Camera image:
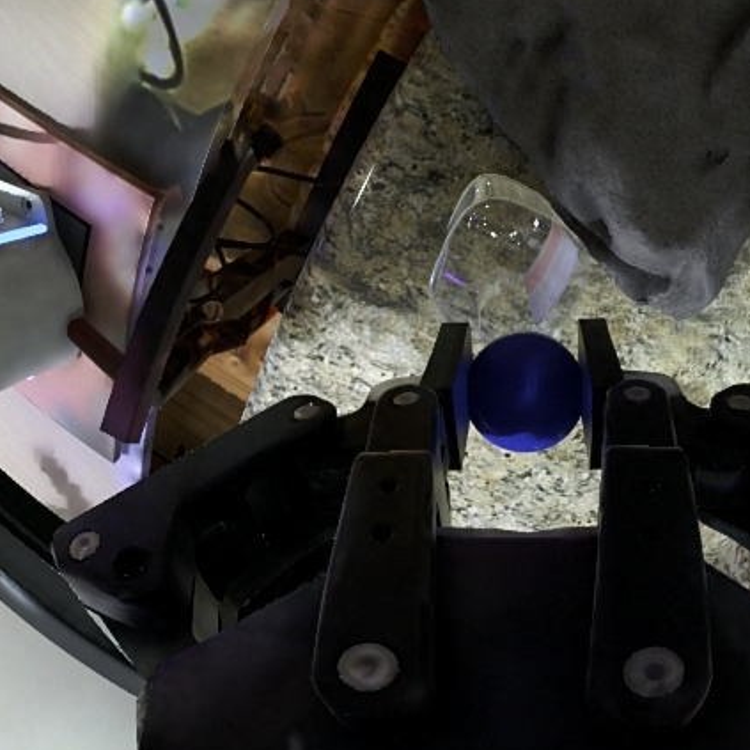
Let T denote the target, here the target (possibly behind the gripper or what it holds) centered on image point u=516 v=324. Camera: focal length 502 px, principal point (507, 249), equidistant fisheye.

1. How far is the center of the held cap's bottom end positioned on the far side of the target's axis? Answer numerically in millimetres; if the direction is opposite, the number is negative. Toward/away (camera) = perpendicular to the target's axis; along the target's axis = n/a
6.2
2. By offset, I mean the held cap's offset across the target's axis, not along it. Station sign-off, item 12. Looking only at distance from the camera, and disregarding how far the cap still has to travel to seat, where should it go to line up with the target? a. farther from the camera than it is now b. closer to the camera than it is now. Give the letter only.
b
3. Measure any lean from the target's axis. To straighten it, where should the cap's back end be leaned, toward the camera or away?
It should be leaned away from the camera.
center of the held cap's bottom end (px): (524, 385)
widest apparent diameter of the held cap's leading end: 111 px
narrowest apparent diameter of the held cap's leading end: 108 px
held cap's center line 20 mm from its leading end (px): (524, 396)
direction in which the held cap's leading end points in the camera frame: [0.03, 0.14, 0.99]
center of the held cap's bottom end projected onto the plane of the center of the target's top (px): (518, 341)
